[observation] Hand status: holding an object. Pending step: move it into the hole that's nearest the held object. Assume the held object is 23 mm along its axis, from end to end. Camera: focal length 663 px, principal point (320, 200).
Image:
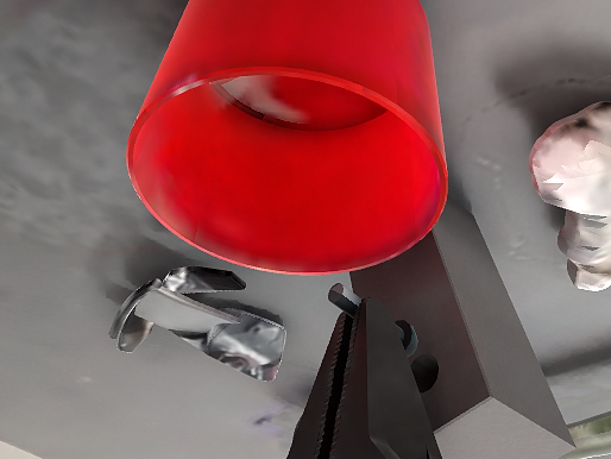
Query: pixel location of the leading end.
(408, 346)
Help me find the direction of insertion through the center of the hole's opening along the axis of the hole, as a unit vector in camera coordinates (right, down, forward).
[0.72, 0.50, 0.49]
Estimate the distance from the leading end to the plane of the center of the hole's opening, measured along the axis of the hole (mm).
6.8 mm
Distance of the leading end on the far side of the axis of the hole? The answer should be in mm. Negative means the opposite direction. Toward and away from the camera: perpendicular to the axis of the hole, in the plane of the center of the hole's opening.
-0.2
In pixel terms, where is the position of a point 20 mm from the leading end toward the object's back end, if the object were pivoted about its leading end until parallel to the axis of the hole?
(336, 302)
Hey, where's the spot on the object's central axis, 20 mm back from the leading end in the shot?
(341, 296)
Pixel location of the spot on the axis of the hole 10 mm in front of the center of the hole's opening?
(389, 353)
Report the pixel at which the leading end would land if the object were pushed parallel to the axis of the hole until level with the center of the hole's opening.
(430, 359)
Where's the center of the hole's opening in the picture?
(422, 373)
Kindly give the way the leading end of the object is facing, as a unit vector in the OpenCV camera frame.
[0.68, 0.56, 0.48]
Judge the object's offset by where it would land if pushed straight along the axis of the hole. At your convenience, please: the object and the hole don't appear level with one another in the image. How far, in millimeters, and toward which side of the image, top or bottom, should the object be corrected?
Toward the bottom, 3.1 mm
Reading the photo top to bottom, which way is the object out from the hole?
Toward the top
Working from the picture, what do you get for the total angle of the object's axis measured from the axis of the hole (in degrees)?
4°
